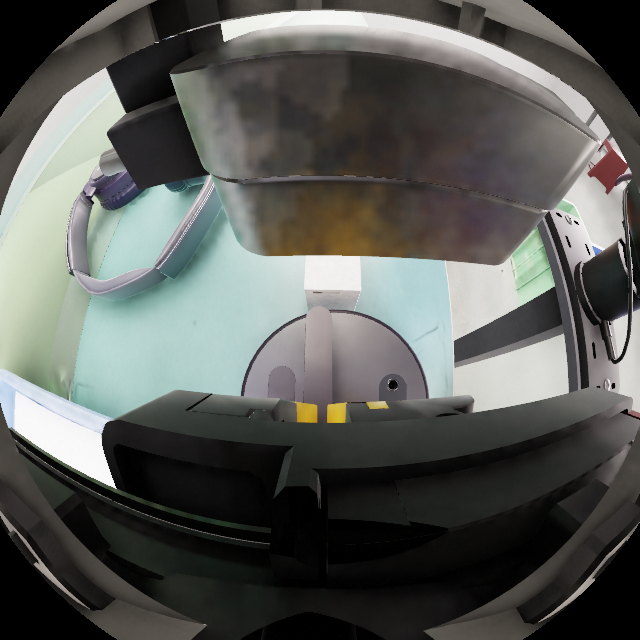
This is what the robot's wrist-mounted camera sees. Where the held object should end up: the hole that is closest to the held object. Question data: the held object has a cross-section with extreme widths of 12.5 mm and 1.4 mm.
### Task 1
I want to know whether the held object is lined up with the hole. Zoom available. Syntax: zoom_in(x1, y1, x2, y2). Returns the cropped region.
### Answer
zoom_in(250, 240, 410, 400)
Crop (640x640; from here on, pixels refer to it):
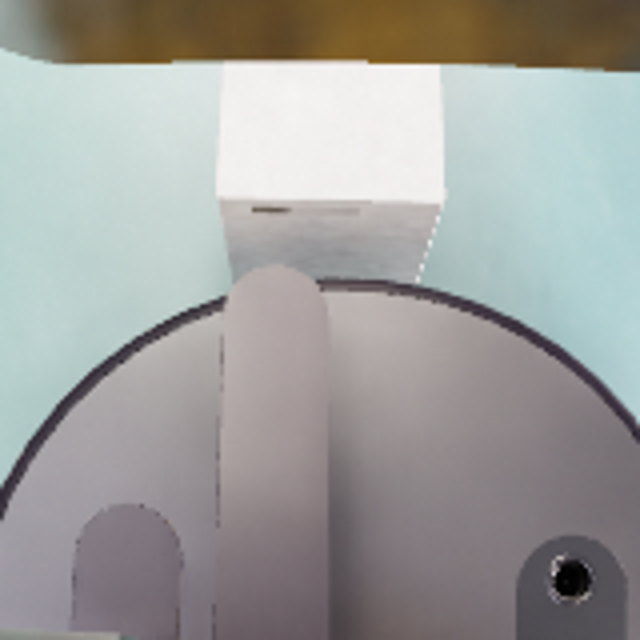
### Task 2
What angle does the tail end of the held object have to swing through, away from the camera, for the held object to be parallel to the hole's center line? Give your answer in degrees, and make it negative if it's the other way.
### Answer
4.8
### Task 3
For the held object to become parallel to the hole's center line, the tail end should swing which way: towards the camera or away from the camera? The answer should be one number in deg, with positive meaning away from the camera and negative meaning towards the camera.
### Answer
4.8
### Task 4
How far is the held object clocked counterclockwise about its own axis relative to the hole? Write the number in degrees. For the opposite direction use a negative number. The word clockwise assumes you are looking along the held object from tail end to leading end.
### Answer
-2.7
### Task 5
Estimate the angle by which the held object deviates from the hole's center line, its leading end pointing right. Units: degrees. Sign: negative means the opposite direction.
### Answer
-0.9
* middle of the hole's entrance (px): (305,210)
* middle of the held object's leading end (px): (276,267)
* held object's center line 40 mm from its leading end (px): (271,604)
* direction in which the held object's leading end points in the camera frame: [0.01, -0.93, 0.37]
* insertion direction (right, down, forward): [0.03, -0.96, 0.29]
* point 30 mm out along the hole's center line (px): (300,454)
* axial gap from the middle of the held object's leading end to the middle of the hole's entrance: 0.74 cm
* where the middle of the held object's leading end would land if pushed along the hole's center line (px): (278,210)
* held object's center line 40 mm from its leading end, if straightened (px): (266,606)
